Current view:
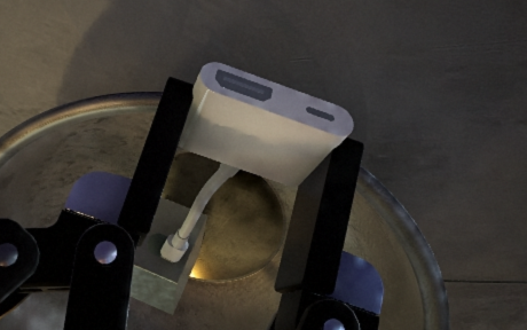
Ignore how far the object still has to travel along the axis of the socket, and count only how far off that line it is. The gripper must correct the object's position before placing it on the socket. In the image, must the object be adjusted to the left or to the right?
To the left
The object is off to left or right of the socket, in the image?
Right
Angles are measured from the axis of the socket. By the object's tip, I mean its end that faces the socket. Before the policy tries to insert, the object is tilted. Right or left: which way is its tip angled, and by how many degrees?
Left, 11 degrees
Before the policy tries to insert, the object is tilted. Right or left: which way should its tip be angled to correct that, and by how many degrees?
Right, 11 degrees
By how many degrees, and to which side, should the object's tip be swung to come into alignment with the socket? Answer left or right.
11 degrees, right
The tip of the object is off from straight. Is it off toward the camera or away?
away
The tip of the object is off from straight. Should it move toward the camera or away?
toward
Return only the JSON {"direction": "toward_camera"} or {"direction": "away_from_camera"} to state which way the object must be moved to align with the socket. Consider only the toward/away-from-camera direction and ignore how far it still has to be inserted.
{"direction": "away_from_camera"}
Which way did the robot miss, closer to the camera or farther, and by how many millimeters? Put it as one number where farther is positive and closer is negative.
-6 mm
